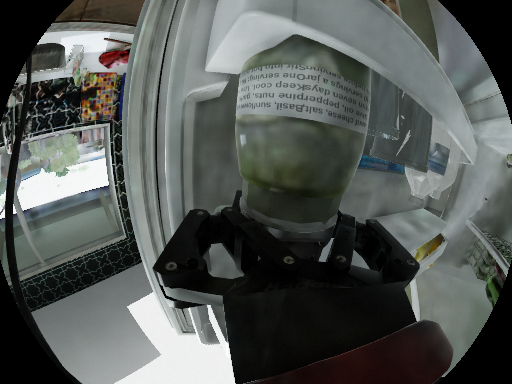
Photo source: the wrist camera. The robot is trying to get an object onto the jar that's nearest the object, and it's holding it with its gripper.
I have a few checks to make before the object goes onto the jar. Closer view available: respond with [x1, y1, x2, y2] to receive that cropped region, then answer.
[180, 90, 360, 270]
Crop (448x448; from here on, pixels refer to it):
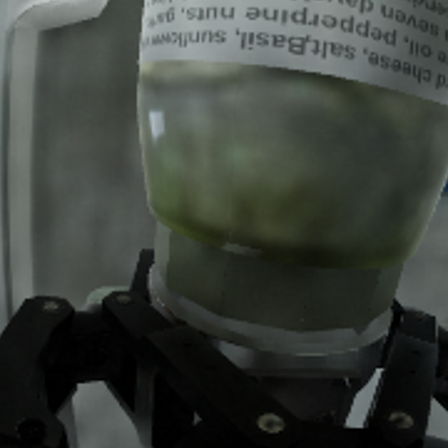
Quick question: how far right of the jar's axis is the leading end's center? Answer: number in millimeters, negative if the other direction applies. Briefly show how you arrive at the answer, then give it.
Leading end at (273, 283), jar at (274, 272)
Gap along the axis ≈ 6.2 mm
Pushed straight on, it lands at (276, 264)
Its miss has a component of 0.8 px right
Scale that way ≈ 3.43 px/mm
Offset = 0.8 / 3.43 = 0.2 mm
So: 0.2
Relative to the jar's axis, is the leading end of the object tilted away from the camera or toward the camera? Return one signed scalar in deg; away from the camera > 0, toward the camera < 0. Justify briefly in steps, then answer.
Leading end at (273, 283)
10 mm back along its center line: (267, 312)
If it were straight, that would be at (267, 312)
The difference has a component of 0.2 px away from the camera
At about 1.46 px/mm, that's 0.2 / 1.46 = 0.1 mm
Its back end leans asin(0.1 / 10) = 1° that way, so its leading end points toward the camera
So: -1
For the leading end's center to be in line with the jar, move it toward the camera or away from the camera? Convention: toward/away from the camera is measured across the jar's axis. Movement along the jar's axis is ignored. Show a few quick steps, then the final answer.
Leading end at (273, 283), jar at (274, 272)
Gap along the axis ≈ 6.2 mm
Pushed straight on, it lands at (276, 264)
Its miss has a component of 7.9 px away from the camera
Scale that way ≈ 1.25 px/mm
Offset = 7.9 / 1.25 = 6.3 mm
So: toward
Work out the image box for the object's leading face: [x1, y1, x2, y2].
[149, 239, 392, 354]
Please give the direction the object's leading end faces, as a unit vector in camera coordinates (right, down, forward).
[0.10, -0.92, -0.37]
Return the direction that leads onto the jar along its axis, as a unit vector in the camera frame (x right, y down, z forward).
[0.10, -0.93, -0.36]
